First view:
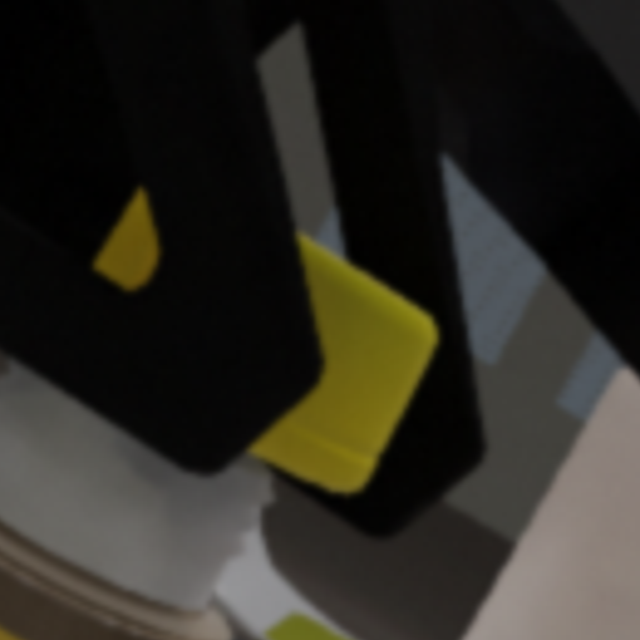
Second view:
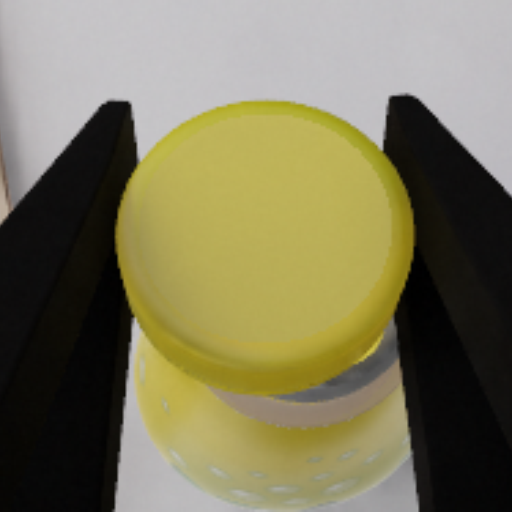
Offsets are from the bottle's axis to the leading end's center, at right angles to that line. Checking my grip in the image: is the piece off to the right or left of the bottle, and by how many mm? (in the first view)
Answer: Right, 4.9 mm
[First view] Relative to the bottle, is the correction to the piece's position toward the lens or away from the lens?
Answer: Toward the lens
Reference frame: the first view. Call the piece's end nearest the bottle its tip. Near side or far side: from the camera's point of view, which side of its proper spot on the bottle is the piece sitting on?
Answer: Far side
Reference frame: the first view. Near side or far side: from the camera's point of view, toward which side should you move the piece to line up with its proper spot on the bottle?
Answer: Near side
